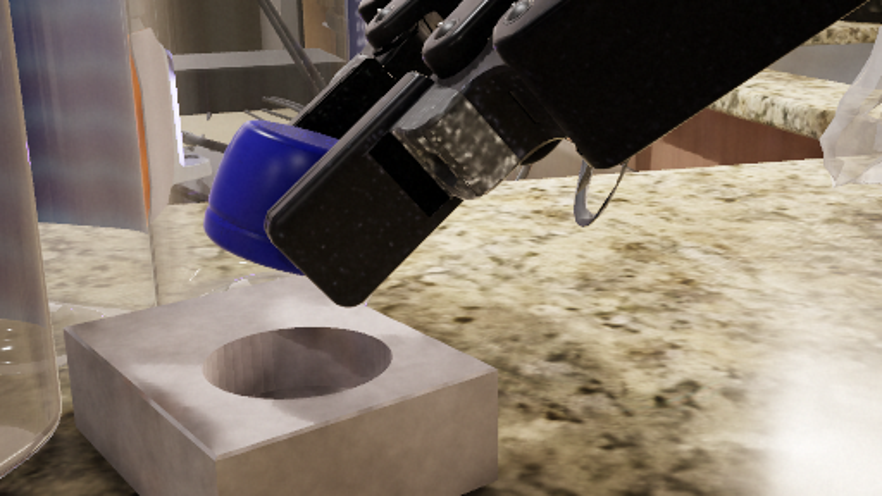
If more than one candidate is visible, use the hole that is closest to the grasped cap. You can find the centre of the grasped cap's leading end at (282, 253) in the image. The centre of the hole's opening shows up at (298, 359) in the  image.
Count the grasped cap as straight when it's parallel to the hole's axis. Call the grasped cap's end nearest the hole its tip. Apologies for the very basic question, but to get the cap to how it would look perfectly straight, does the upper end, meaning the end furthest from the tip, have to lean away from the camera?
No
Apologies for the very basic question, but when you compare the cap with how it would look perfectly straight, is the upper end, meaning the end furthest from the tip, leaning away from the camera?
Yes
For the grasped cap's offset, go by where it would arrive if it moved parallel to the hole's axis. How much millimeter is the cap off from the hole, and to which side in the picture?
1.7 mm to the left
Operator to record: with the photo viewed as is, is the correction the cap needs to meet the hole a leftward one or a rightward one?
Rightward
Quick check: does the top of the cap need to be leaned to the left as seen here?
Yes.
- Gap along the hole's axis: 0.0218 m
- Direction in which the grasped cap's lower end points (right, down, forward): [-0.28, 0.94, 0.18]
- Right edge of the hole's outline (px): (391, 352)
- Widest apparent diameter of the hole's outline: 190 px
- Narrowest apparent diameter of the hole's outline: 71 px
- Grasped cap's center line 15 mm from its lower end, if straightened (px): (277, 175)
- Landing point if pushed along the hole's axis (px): (289, 361)
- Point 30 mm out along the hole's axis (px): (289, 209)
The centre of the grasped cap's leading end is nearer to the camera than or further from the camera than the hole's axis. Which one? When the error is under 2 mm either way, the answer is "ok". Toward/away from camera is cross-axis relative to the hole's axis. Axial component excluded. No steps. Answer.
ok
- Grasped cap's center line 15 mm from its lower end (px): (303, 177)
